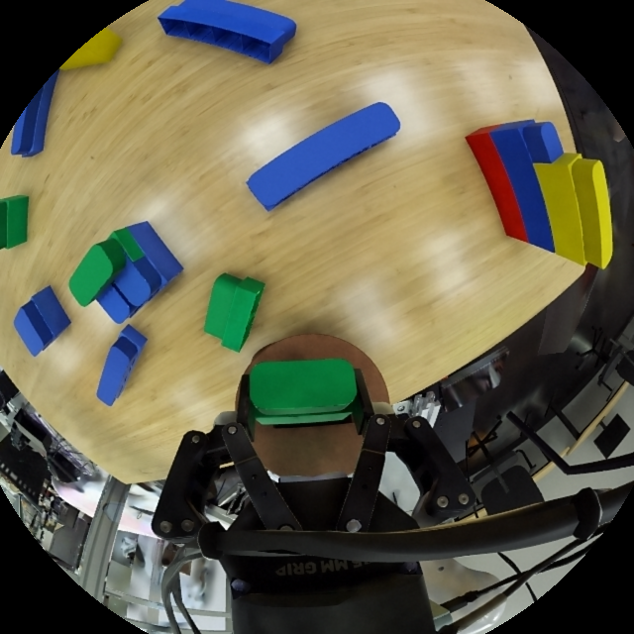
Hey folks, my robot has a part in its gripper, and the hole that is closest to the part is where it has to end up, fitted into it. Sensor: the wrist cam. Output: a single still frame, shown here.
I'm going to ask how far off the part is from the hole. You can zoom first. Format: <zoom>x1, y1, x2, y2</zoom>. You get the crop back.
<zoom>230, 340, 420, 530</zoom>
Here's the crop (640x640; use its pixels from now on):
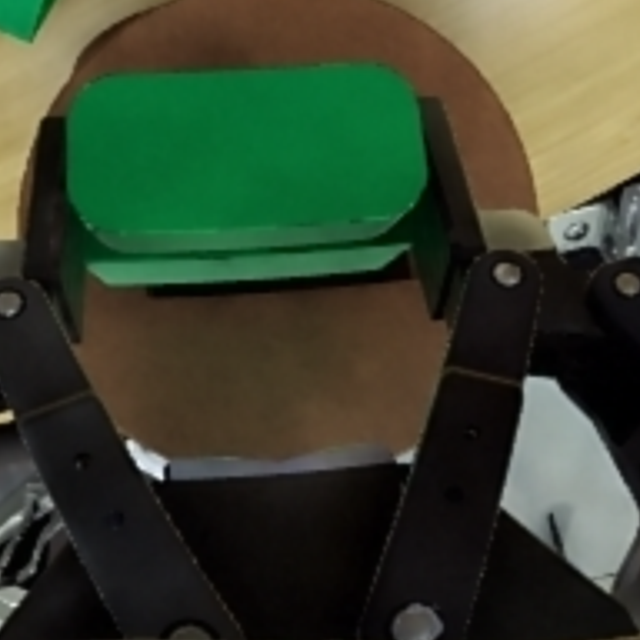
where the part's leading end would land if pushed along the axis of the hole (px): (240, 217)

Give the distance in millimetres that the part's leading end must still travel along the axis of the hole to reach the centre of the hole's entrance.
Can't tell exactly when looking along the axis: roughly 0 to 13 mm. A look from the side would settle it.
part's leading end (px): (239, 214)

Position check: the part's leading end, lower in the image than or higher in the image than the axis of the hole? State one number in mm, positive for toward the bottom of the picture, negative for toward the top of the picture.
-1
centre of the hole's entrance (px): (281, 221)
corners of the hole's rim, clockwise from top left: (140, 159), (409, 142), (425, 277), (145, 298)
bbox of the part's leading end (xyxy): [102, 141, 382, 285]

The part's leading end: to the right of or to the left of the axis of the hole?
left

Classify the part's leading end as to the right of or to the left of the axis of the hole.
left
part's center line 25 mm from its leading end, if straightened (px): (239, 196)

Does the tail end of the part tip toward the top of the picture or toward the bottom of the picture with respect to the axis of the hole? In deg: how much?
3° up

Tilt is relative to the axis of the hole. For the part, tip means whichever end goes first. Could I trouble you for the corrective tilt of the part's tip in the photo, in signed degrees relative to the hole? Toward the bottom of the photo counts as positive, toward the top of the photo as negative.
-3°
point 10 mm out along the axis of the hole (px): (283, 215)
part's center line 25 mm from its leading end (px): (242, 190)
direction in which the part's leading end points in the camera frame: [-0.08, 0.52, 0.85]
